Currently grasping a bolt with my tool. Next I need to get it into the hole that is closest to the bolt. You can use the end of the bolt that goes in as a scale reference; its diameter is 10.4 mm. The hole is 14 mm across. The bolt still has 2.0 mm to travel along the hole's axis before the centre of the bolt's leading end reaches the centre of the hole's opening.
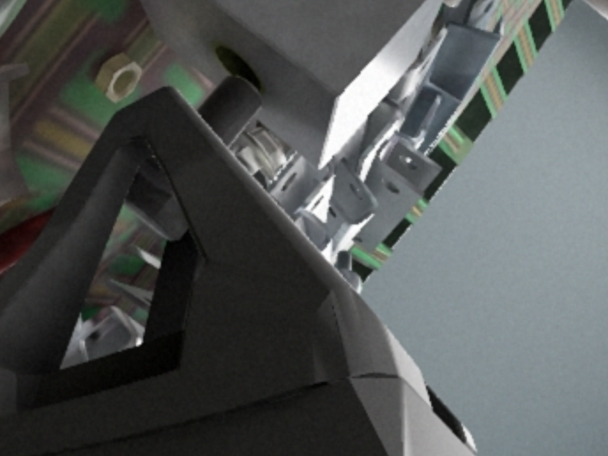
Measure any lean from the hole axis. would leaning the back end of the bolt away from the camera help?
yes
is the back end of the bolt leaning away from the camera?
no
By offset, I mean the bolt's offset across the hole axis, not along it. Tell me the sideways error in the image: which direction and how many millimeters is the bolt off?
Right, 4 mm
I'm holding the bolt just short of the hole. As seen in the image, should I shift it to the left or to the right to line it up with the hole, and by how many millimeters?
To the left, 4 mm
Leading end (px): (246, 88)
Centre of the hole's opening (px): (237, 68)
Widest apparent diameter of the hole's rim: 62 px
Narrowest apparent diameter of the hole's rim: 19 px
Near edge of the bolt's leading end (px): (252, 82)
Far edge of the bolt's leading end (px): (240, 93)
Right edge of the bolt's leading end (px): (264, 103)
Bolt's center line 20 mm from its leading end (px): (189, 157)
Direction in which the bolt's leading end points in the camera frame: [0.59, -0.75, 0.30]
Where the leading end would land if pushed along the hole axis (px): (252, 81)
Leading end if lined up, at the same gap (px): (231, 74)
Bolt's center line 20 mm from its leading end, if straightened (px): (183, 153)
